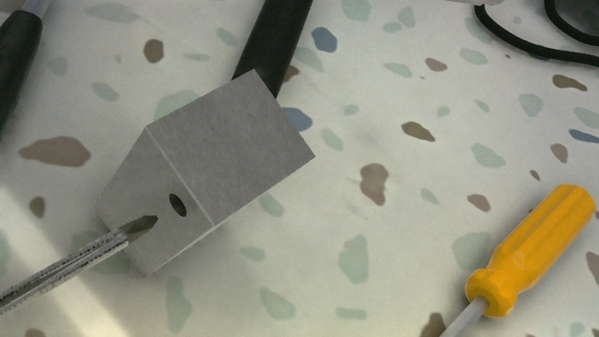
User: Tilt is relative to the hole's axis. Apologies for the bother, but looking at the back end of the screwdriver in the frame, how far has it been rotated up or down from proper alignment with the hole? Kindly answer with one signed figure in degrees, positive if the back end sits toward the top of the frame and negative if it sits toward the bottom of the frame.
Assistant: +2.6°

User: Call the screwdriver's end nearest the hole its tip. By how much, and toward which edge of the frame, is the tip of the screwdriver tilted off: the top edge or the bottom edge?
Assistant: 2.6° toward the bottom edge

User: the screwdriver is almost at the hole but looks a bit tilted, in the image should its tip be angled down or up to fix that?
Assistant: its tip should be angled up.

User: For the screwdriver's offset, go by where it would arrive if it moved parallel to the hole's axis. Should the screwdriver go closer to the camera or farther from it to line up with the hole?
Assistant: Closer

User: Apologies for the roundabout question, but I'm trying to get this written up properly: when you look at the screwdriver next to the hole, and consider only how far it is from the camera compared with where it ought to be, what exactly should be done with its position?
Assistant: Move it closer to the camera

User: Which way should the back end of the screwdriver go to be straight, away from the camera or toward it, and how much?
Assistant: Away from the camera, 8.5 degrees.

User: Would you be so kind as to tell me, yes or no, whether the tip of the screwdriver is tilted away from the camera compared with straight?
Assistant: Yes
